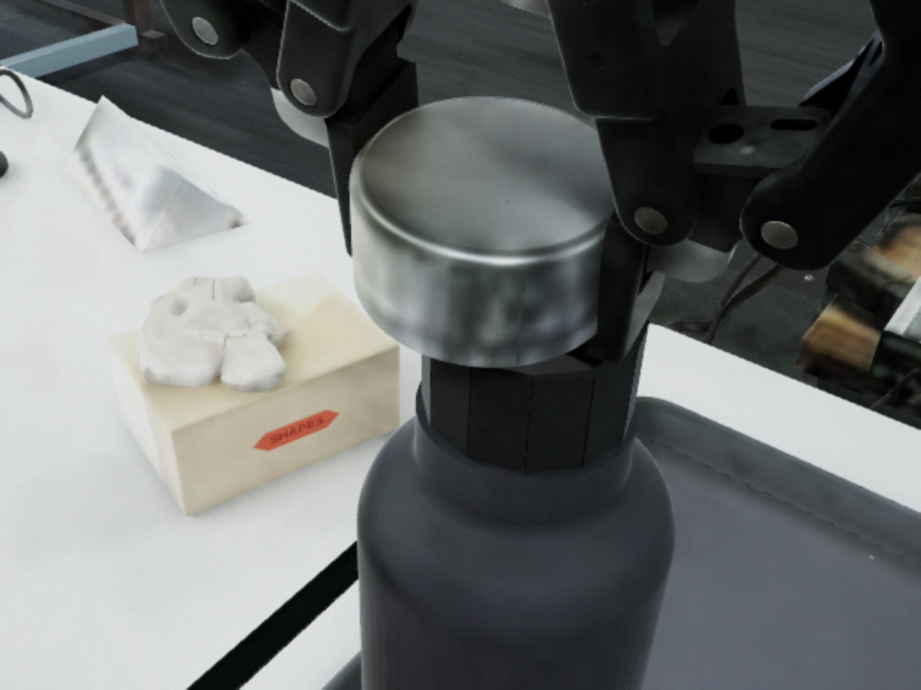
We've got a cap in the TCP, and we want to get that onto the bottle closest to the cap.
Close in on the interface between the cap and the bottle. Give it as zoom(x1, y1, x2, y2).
zoom(240, 0, 780, 540)
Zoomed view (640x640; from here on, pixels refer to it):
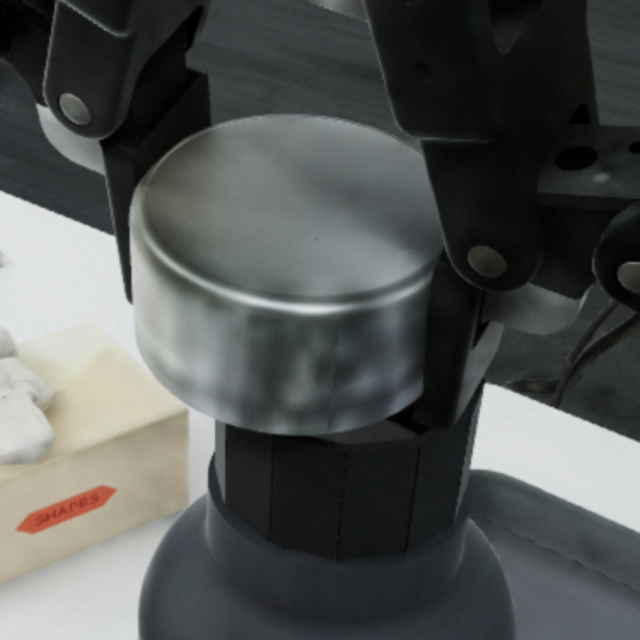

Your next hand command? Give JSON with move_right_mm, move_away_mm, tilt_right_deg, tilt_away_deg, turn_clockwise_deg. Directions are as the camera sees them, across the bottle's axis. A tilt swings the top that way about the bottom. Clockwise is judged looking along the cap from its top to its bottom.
{"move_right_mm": 10.0, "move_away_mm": 1.1, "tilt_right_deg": -1, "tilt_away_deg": 9, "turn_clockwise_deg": 0}
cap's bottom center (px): [291, 323]
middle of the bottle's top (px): [350, 369]
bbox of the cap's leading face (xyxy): [133, 229, 448, 436]
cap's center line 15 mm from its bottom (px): [297, 248]
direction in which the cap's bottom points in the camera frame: [-0.04, 0.70, 0.71]

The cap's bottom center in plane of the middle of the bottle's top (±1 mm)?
no
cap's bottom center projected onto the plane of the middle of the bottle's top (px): [289, 369]
